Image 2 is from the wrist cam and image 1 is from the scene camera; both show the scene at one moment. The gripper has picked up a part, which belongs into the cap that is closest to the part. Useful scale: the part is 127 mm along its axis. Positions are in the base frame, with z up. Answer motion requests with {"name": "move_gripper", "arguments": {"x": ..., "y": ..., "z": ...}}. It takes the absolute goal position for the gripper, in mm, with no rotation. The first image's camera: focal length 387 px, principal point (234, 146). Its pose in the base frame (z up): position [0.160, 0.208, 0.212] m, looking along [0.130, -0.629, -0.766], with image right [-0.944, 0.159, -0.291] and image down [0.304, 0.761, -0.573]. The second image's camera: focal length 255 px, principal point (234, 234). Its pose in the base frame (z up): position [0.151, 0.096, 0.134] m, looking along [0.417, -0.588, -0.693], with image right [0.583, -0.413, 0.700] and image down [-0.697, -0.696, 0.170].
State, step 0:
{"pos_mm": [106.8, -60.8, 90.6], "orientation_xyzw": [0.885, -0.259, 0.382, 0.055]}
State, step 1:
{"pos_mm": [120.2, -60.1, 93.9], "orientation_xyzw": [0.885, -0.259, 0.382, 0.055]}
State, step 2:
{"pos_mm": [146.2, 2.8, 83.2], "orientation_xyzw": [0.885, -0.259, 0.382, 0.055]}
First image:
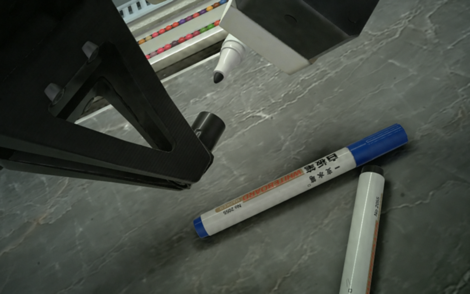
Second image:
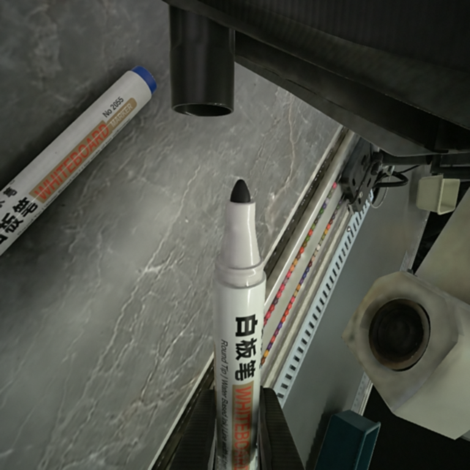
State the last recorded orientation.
[0.885, -0.259, 0.382, 0.055]

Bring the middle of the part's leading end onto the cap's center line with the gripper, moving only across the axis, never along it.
{"name": "move_gripper", "arguments": {"x": 144.4, "y": 4.4, "z": 73.2}}

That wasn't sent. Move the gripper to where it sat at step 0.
{"name": "move_gripper", "arguments": {"x": 106.8, "y": -60.8, "z": 90.6}}
